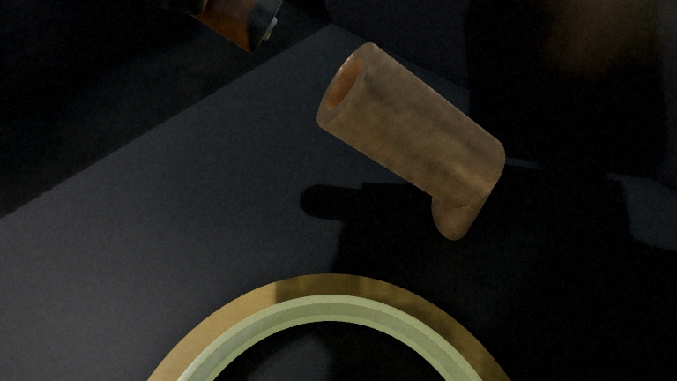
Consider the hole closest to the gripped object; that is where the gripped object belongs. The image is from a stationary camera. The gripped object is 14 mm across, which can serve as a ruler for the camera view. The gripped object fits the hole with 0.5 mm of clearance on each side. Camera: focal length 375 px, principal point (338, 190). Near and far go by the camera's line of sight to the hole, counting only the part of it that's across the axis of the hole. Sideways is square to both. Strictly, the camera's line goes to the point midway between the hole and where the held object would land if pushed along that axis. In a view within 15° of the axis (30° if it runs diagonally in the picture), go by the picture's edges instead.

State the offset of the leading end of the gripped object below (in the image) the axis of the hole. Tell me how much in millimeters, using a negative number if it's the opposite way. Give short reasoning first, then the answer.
Leading end at (272, 30), hole at (343, 84)
Gap along the axis ≈ 21.7 mm
Pushed straight in, it lands at (346, 82)
Its miss has a component of 3.4 px toward the top of the picture
Scale that way ≈ 4.01 px/mm
Offset = 3.4 / 4.01 = 0.8 mm
Final answer: -0.8
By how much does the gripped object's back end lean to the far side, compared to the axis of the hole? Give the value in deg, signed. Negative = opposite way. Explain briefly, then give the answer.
If it were straight, the gripped object would be seen about 86° from end-on
It's seen about 88° from end-on
Its back end leans 88 - 86 = 2° to the far side, so its leading end points to the near side
Final answer: 2
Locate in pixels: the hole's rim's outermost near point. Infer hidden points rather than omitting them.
(350, 89)
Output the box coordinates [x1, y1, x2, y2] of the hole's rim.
[326, 58, 361, 109]
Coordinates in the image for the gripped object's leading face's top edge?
(287, 3)
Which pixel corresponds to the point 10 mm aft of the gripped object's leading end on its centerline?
(232, 3)
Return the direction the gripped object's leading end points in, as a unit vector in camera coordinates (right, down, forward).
[0.82, 0.44, 0.36]
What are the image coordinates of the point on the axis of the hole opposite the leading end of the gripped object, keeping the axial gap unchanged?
(270, 33)
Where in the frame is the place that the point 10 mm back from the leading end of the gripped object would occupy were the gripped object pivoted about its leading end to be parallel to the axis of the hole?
(232, 3)
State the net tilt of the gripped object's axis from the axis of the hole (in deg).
2
